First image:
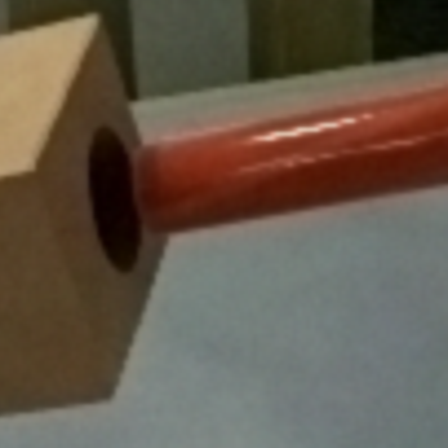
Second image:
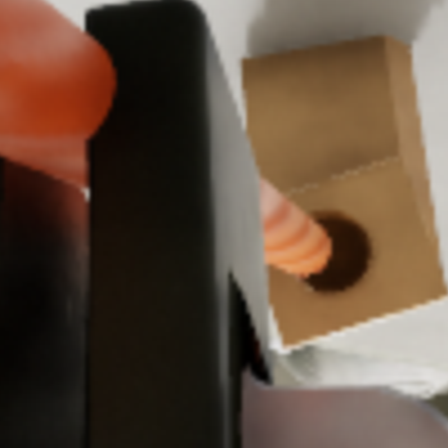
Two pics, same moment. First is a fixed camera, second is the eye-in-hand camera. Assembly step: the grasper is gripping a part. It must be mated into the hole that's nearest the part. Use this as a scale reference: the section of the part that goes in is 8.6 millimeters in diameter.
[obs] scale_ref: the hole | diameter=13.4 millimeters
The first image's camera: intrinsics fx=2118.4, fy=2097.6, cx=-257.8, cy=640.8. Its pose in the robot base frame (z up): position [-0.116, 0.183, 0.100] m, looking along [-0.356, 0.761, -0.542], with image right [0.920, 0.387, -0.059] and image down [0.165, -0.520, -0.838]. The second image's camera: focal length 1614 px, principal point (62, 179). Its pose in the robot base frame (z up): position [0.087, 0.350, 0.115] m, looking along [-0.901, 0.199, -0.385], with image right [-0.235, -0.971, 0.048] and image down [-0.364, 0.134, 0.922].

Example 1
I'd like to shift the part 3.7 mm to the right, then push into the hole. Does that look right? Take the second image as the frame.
Yes. It's already straight, so go ahead.
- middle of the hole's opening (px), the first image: (115, 200)
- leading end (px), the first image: (146, 191)
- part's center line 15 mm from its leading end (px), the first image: (312, 160)
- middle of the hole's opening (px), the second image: (327, 251)
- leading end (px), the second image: (303, 248)
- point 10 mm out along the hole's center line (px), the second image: (324, 248)
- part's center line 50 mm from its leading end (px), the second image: (268, 226)
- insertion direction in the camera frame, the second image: [0.21, 0.09, 0.97]
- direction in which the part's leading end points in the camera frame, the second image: [0.24, 0.10, 0.97]
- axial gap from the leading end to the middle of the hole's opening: 1.8 mm
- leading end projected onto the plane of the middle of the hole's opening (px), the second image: (304, 248)
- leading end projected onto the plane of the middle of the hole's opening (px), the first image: (127, 195)
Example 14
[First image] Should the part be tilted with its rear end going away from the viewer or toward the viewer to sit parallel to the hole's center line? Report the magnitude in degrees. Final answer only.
toward, 1°
